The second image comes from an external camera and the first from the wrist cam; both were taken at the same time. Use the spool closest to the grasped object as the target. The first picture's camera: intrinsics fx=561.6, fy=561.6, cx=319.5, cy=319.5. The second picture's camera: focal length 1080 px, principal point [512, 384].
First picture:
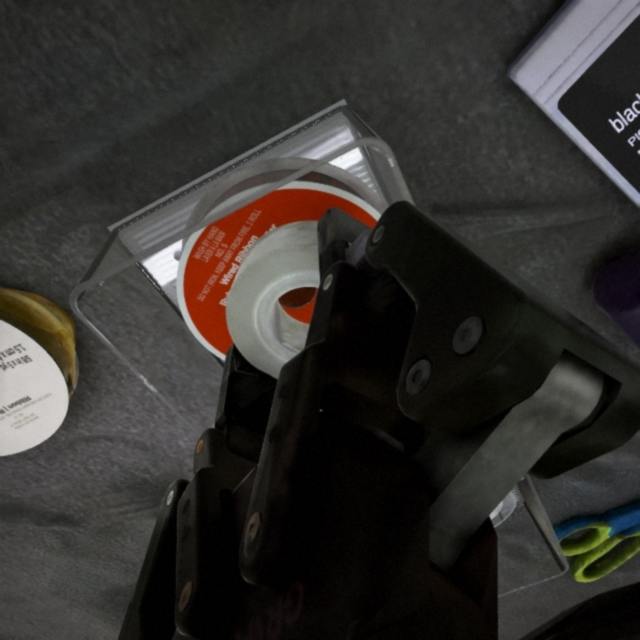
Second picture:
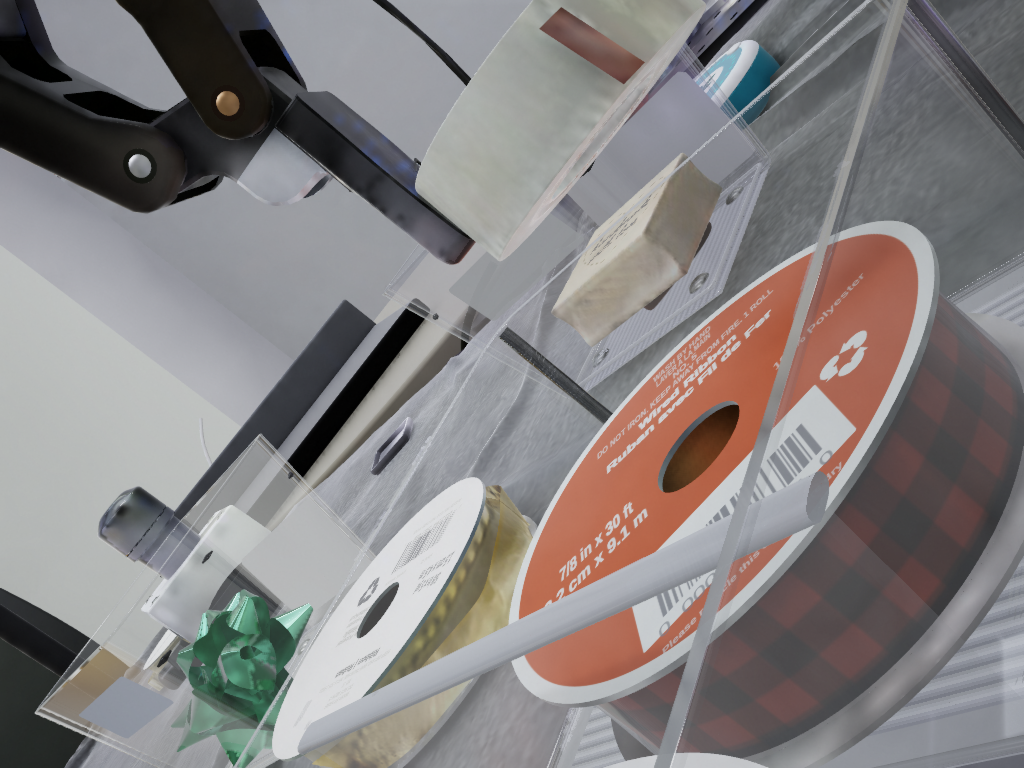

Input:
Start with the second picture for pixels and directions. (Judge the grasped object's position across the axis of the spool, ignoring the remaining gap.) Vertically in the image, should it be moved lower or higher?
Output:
Lower
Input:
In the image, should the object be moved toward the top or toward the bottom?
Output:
Bottom
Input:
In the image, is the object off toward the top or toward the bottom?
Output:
Top
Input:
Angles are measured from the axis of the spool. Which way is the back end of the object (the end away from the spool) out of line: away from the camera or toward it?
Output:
Away from the camera
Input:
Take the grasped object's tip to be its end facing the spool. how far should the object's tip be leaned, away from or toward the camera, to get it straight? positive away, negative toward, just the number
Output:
+10°
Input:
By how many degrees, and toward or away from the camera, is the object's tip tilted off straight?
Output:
10 degrees, toward the camera.
